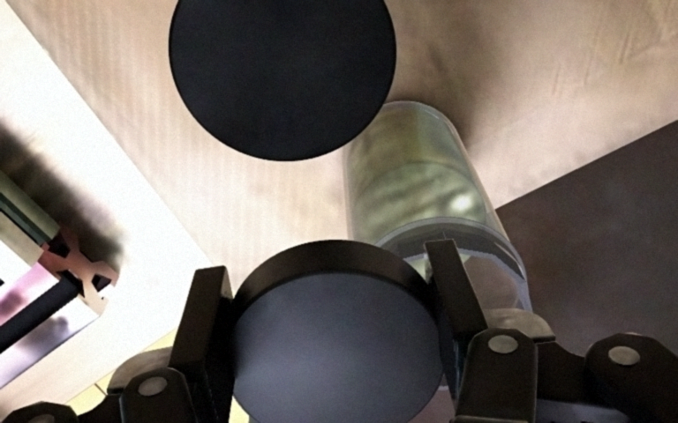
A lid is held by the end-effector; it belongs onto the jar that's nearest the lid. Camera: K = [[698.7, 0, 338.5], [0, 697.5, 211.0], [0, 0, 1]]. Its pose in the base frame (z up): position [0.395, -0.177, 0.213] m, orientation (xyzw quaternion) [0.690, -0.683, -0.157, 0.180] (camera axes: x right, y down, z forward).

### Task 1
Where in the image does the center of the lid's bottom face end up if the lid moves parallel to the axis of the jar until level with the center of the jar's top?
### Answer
[333, 313]

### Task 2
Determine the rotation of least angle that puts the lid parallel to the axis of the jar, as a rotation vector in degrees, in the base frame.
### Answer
[0, 0, 0]

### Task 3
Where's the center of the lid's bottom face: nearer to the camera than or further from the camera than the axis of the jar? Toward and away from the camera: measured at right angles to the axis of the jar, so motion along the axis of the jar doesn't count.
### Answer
nearer

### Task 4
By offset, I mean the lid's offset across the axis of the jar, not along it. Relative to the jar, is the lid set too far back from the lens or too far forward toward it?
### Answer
Too far forward toward the lens, 7.6 mm.

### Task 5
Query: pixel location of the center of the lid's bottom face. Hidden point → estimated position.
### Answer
[333, 330]

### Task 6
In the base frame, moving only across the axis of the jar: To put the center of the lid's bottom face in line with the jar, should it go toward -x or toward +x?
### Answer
-x

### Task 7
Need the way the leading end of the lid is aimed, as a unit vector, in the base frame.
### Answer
[0.00, 0.01, -1.00]

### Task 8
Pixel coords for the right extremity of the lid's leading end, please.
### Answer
[438, 314]

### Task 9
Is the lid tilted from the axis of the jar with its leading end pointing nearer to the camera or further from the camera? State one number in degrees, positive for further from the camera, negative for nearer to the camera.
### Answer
0

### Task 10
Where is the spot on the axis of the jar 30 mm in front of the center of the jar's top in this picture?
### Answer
[468, 407]

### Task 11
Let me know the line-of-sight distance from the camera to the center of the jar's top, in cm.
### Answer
17.9 cm

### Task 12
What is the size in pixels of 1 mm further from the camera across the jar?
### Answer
3.2

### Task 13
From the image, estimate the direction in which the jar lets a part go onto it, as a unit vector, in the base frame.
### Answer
[0.00, 0.00, -1.00]

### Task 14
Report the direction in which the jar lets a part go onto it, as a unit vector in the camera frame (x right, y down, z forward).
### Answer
[-0.03, -0.46, 0.89]

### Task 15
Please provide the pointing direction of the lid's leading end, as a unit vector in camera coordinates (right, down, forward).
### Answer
[-0.04, -0.46, 0.88]

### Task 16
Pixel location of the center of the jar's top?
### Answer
[445, 322]
